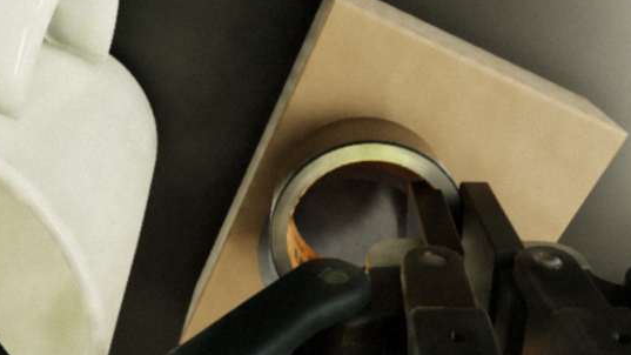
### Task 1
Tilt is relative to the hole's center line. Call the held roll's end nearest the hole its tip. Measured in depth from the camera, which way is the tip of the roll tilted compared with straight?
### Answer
Away from the camera
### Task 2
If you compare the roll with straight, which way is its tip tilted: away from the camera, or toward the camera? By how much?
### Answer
Away from the camera, 5 degrees
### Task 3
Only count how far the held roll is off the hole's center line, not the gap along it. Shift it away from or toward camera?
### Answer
Away
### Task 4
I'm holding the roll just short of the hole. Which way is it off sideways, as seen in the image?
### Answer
Right.
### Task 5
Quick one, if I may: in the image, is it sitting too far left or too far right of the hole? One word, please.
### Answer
right
